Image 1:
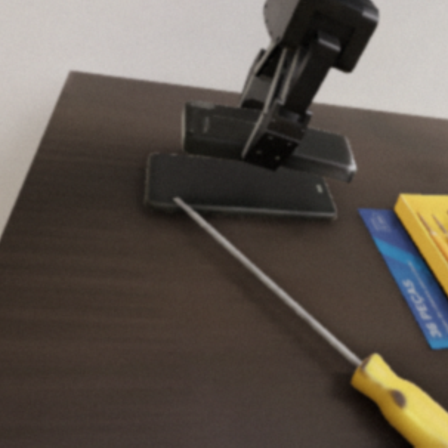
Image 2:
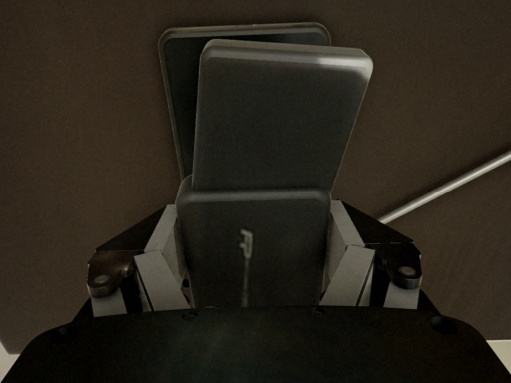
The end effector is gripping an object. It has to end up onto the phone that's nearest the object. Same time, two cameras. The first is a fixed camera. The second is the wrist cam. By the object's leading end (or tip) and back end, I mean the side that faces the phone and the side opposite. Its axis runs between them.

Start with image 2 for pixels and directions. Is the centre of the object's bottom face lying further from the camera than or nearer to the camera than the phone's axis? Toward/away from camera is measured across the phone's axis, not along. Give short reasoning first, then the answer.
Image 2: leading end at (258, 206), phone at (251, 182)
Image 1: leading end at (265, 148), phone at (241, 182)
Let g be the gap along the axis, d the offset away from image 2's camera, and s the offset to the right in image 2
s ≈ 3.2 mm
In image 2 it looks 9.9 mm out along the axis: 0.57 g + 0.82 d - 0.01 s = 9.9
In image 1 it looks 29.4 mm out along the axis: 0.83 g - 0.1 d - 0.54 s = 29.4
Solving: g = 36.0 mm, d = -12.9 mm
Answer: Nearer
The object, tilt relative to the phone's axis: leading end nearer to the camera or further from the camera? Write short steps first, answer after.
Leading end at (258, 206)
10 mm back along its center line: (259, 220)
If it were straight, that would be at (259, 221)
The difference has a component of 0.9 px nearer to the camera
At about 1.93 px/mm, that's 0.9 / 1.93 = 0.5 mm
Its back end leans asin(0.5 / 10) = 3° that way, so its leading end points further from the camera
Answer: Further
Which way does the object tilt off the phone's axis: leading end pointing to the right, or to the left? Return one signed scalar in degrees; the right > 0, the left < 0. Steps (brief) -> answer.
Leading end at (258, 206)
10 mm back along its center line: (259, 220)
If it were straight, that would be at (259, 221)
The difference has a component of 0.3 px to the left
At about 2.52 px/mm, that's 0.3 / 2.52 = 0.1 mm
Its back end leans asin(0.1 / 10) = 1° that way, so its leading end points to the right
Answer: 1
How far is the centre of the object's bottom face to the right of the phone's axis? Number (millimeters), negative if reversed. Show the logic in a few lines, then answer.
Leading end at (258, 206), phone at (251, 182)
Gap along the axis ≈ 35.8 mm
Pushed straight on, it lands at (256, 161)
Its miss has a component of 6.3 px to the right
Scale that way ≈ 1.98 px/mm
Offset = 6.3 / 1.98 = 3.2 mm
Answer: 3.2
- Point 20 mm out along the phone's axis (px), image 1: (245, 161)
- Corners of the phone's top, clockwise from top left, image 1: (148, 151), (320, 166), (339, 215), (144, 202)
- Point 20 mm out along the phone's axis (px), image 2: (251, 206)
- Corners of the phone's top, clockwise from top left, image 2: (154, 32), (333, 25), (312, 278), (199, 282)
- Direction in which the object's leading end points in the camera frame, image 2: [-0.01, -0.54, 0.84]
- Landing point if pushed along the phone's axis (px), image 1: (257, 186)
